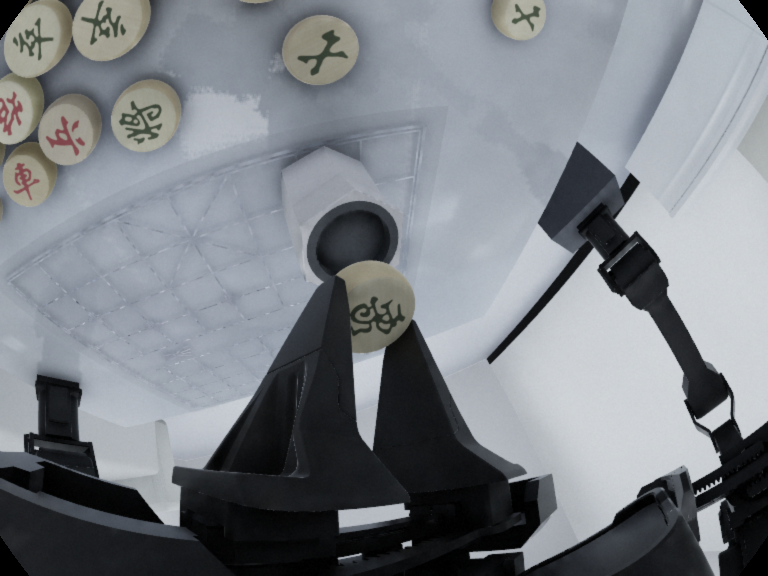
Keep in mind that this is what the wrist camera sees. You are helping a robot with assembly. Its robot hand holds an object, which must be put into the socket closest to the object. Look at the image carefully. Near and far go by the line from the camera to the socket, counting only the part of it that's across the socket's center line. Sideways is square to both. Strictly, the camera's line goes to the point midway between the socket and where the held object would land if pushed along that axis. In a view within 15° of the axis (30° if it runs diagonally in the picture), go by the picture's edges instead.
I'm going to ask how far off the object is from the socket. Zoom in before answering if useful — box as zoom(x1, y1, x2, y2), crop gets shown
zoom(250, 180, 440, 370)
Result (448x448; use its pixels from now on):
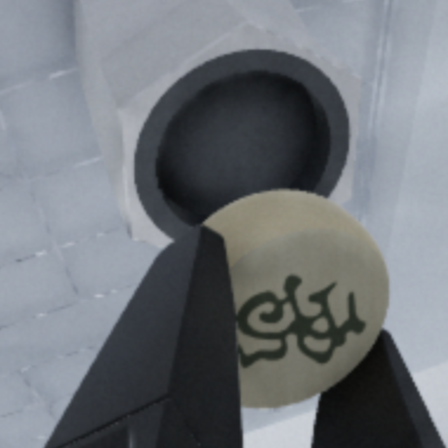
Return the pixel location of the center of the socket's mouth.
(246, 157)
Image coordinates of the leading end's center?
(263, 281)
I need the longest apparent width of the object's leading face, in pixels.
208
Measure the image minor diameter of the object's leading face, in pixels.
161
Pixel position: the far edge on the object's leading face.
(305, 341)
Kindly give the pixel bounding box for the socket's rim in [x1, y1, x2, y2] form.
[156, 71, 330, 235]
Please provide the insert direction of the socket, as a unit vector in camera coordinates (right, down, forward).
[-0.39, -0.55, 0.74]
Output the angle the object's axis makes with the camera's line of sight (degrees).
40
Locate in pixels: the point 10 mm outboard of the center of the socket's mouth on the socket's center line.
(262, 180)
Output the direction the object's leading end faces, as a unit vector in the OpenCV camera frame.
[-0.43, -0.49, 0.76]
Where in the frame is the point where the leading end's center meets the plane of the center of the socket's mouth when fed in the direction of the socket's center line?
(204, 180)
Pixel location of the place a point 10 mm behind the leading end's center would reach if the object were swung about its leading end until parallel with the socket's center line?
(284, 317)
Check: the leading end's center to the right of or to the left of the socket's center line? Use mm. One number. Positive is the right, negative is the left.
-9.8
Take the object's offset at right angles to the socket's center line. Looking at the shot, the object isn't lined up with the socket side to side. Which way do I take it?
Right
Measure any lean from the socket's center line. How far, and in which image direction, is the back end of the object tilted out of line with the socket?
4° to the right
